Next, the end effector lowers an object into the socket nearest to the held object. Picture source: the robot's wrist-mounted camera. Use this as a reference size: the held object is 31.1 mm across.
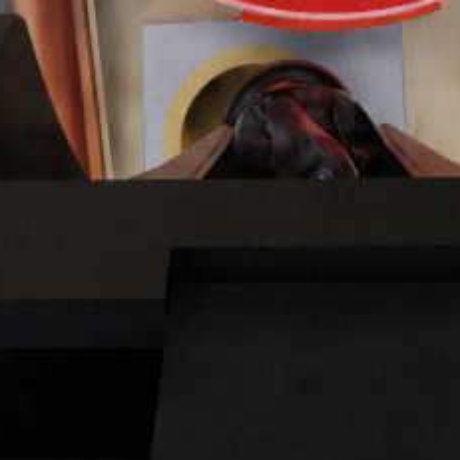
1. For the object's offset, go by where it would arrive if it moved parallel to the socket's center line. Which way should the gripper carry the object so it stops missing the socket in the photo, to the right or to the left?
It should carry it to the left.
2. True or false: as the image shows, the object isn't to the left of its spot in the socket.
True
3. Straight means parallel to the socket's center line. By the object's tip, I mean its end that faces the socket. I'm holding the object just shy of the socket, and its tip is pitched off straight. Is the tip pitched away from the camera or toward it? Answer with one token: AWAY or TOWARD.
AWAY
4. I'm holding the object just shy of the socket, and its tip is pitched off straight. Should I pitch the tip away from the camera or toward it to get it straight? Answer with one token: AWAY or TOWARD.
TOWARD
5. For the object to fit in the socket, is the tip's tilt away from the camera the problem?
Yes
